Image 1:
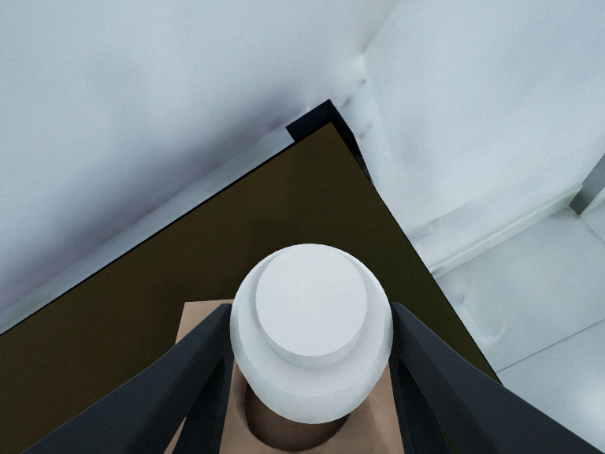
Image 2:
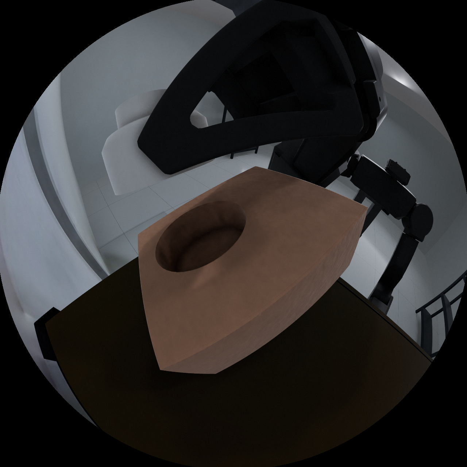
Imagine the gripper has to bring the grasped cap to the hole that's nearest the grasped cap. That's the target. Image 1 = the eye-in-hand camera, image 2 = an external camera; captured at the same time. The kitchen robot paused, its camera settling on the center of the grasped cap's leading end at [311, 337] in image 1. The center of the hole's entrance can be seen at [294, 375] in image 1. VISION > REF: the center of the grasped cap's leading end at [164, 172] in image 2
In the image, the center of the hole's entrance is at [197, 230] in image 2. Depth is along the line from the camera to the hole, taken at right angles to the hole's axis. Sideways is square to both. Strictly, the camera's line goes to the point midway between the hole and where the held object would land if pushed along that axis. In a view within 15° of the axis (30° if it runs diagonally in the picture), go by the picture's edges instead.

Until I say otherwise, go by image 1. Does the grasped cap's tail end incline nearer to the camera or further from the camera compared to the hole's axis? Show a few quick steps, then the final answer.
If it were straight, the grasped cap would be seen about 26° from end-on
It's seen about 16° from end-on
Its tail end leans 26 - 16 = 10° nearer to the camera, so its leading end points further from the camera
Answer: Nearer
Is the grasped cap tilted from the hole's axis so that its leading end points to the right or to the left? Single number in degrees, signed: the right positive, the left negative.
-1
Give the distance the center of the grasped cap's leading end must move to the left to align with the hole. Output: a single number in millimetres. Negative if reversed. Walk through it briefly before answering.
Leading end at [311, 337], hole at [294, 375]
Gap along the axis ≈ 30.4 mm
Pushed straight in, it lands at [316, 374]
Its miss has a component of 21.3 px to the right
Scale that way ≈ 2.67 px/mm
Offset = 21.3 / 2.67 = 8.0 mm
Answer: 8.0
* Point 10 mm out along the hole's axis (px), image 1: [291, 364]
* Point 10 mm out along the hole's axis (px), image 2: [188, 214]
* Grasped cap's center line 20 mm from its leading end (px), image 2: [152, 129]
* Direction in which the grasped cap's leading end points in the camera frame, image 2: [0.17, 0.81, 0.56]
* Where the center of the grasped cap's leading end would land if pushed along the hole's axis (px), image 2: [192, 223]
